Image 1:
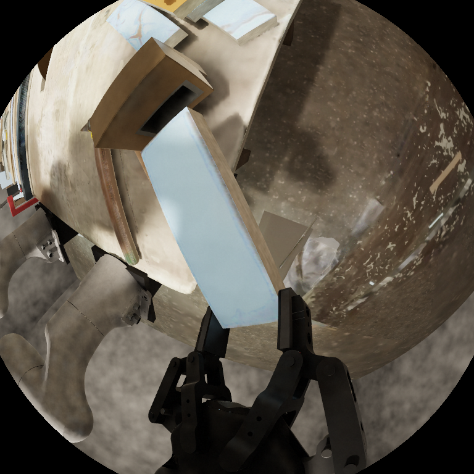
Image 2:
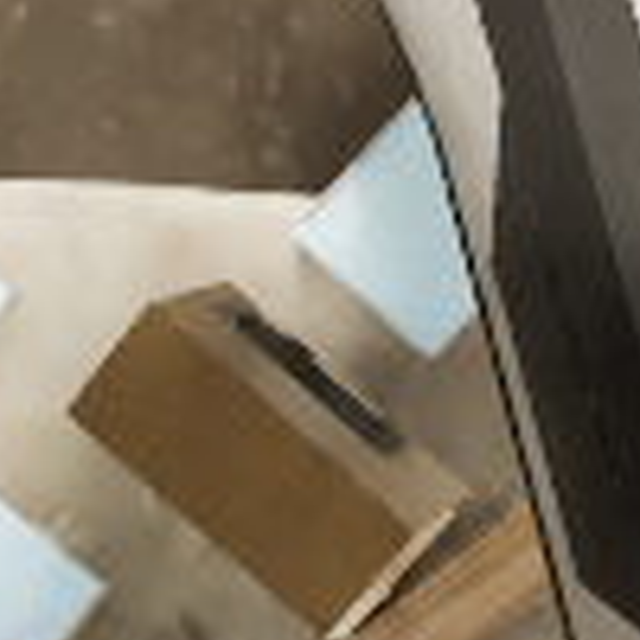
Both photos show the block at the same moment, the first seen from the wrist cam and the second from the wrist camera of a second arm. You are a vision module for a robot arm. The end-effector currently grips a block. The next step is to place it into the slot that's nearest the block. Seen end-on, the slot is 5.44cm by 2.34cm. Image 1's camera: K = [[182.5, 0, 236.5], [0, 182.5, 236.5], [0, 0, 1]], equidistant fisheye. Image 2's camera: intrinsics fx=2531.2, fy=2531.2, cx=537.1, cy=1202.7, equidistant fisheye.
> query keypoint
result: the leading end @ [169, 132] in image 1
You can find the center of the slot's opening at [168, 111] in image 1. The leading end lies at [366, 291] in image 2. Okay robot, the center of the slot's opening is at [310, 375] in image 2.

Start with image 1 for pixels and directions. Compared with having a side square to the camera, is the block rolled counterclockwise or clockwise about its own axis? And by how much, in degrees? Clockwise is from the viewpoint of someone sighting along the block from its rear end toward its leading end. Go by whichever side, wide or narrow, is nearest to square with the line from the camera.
Counterclockwise, 33.1°
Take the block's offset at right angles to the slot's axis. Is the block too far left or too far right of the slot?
left
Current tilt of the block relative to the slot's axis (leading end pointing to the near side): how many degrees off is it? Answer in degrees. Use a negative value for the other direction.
0.7
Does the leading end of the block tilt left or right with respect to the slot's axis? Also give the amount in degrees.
Right, 2.9°
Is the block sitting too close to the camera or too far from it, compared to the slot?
Too close
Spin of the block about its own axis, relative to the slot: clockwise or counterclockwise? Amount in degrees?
Counterclockwise, 1.0°
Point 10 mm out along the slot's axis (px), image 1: [172, 118]
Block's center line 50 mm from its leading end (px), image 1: [195, 191]
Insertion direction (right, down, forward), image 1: [-0.47, -0.88, -0.05]
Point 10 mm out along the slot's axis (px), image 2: [332, 348]
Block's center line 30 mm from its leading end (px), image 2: [441, 211]
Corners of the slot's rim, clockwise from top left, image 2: [224, 316], [250, 308], [394, 433], [372, 445]
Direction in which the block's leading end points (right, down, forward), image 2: [-0.67, 0.59, 0.45]
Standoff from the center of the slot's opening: 32.4 mm
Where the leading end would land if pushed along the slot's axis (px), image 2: [292, 380]
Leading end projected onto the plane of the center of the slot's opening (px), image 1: [156, 106]
